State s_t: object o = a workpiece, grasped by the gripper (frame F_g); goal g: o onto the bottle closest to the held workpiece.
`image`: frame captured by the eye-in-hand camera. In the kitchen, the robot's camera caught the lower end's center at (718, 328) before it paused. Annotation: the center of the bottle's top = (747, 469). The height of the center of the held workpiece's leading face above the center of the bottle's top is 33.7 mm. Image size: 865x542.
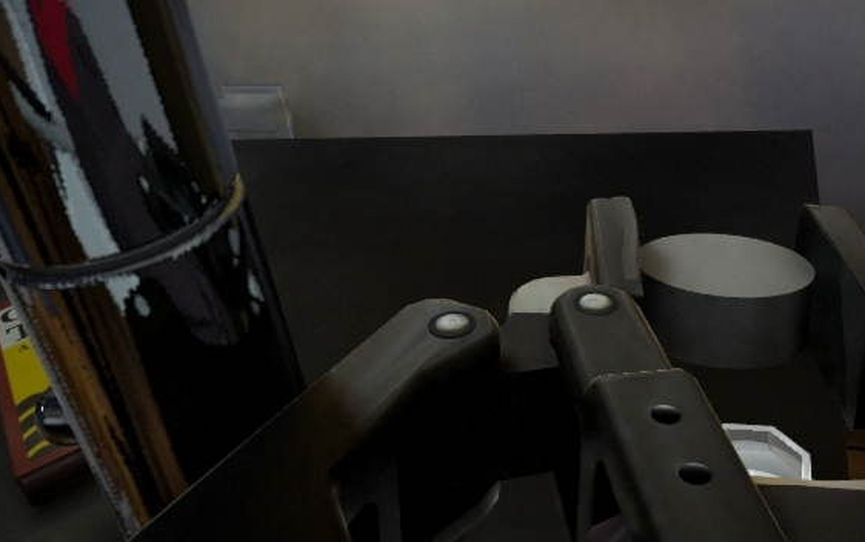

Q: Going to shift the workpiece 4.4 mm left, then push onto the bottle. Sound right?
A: Not yet. That move goes the wrong way. Tilt the workpiece's tail end 6° left and 15° closer to the camera, pivoting on its lower end. Move the workpiece 4.4 mm right. Then guide it straight on.
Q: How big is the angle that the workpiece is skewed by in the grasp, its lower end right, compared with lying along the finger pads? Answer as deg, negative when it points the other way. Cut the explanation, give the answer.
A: 0
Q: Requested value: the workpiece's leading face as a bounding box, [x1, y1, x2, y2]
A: [631, 294, 807, 368]
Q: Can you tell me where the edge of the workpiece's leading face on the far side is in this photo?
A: (716, 295)
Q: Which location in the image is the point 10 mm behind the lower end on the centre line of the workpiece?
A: (722, 273)
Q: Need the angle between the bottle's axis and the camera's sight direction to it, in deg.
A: 43
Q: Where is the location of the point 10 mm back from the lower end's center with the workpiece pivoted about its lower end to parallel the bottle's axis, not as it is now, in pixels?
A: (716, 280)
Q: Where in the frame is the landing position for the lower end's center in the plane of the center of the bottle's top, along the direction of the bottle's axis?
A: (723, 469)
